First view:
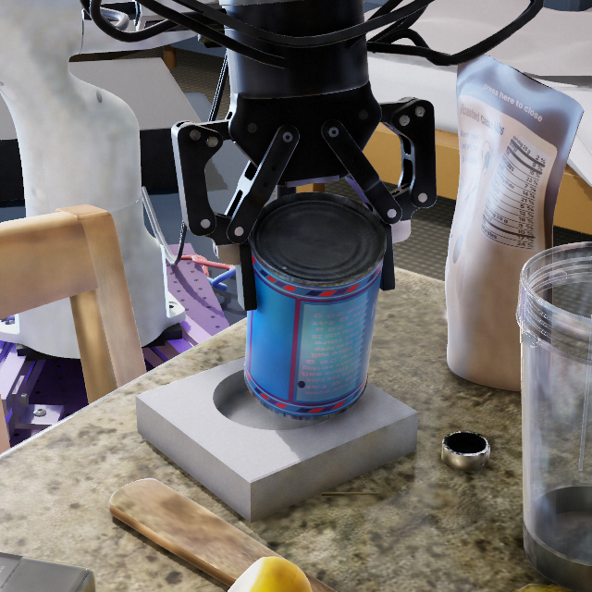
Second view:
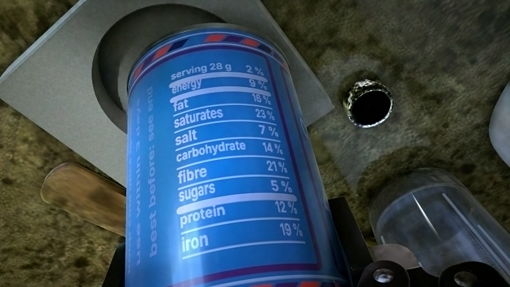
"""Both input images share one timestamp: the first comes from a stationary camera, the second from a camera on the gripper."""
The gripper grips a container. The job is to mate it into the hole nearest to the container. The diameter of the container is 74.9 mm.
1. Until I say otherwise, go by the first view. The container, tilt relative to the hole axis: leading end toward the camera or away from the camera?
away
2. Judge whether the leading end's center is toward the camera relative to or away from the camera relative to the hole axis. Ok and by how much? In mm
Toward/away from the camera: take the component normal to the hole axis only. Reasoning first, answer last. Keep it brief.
The first view: leading end at [305, 373], hole at [278, 395]
The second view: leading end at [211, 88], hole at [177, 85]
Let g be the gap along the axis, d the offset away from the first view's camera, and s the offset to the right in the first view
s ≈ 16.4 mm
In the first view it looks 13.4 mm out along the axis: 0.87 g + 0.5 d - 0.01 s = 13.4
In the second view it looks 0.0 mm out along the axis: 0.47 g - 0.87 d - 0.13 s = 0.0
Solving: g = 13.0 mm, d = 4.6 mm
Answer: 4.6 mm away
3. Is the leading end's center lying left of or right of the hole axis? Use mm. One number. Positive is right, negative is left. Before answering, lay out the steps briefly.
Leading end at [305, 373], hole at [278, 395]
Gap along the axis ≈ 12.9 mm
Pushed straight in, it lands at [305, 391]
Its miss has a component of 27.0 px right
Scale that way ≈ 1.65 px/mm
Offset = 27.0 / 1.65 = 16.4 mm
Answer: 16.4
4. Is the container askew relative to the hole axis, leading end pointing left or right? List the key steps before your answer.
Leading end at [305, 373]
50 mm back along its center line: [311, 315]
If it were straight, that would be at [306, 298]
The difference has a component of 4.5 px right
At about 1.72 px/mm, that's 4.5 / 1.72 = 2.6 mm
Its rear end leans asin(2.6 / 50) = 3° that way, so its leading end points left
Answer: left
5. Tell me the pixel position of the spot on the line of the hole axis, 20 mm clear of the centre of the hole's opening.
[278, 366]
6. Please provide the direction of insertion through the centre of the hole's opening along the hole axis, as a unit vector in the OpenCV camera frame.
[0.00, 0.90, 0.43]
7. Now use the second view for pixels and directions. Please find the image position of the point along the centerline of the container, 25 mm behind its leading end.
[217, 131]
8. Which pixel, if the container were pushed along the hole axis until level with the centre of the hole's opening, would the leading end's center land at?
[210, 75]
